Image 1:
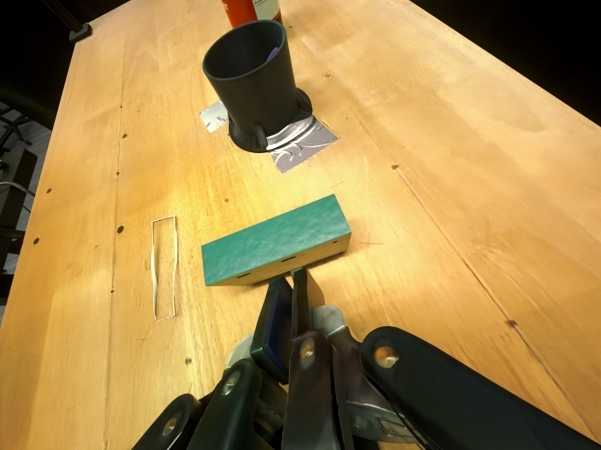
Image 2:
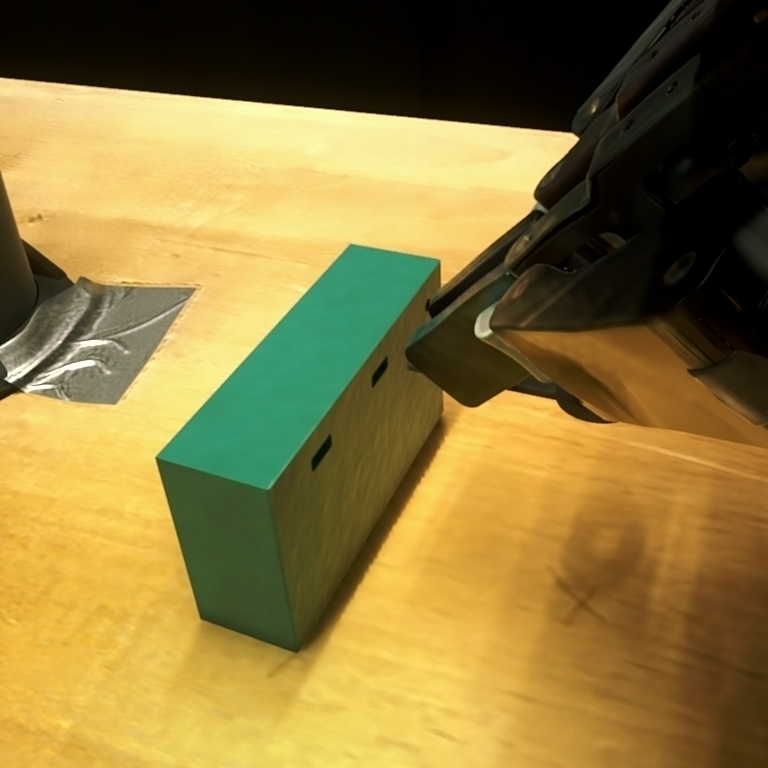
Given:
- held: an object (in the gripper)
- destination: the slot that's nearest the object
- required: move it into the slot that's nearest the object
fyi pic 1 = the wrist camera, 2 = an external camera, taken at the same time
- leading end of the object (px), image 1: (296, 267)
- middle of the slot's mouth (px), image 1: (288, 259)
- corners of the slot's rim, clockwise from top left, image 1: (280, 261), (294, 256), (296, 257), (282, 262)
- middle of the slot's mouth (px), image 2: (379, 371)
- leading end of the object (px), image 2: (413, 358)
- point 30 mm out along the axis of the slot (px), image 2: (501, 399)
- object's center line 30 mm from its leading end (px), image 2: (537, 383)
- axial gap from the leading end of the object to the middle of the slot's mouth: 7.1 mm
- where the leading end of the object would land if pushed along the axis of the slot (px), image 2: (385, 352)
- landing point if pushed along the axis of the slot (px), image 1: (292, 256)
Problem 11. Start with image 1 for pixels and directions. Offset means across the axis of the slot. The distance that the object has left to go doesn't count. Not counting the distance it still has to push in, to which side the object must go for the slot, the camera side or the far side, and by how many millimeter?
To the far side, 3.7 mm.
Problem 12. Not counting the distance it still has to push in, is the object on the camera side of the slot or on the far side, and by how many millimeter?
On the camera side, 3.7 mm.
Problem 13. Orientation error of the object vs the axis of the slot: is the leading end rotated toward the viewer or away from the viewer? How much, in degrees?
away, 1°
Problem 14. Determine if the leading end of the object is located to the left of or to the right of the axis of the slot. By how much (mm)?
right, 3.0 mm
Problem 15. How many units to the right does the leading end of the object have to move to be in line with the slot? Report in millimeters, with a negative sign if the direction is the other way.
-3.0
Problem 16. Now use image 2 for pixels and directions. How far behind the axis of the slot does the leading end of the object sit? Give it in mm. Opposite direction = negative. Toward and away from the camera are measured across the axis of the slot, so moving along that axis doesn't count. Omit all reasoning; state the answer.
0.9
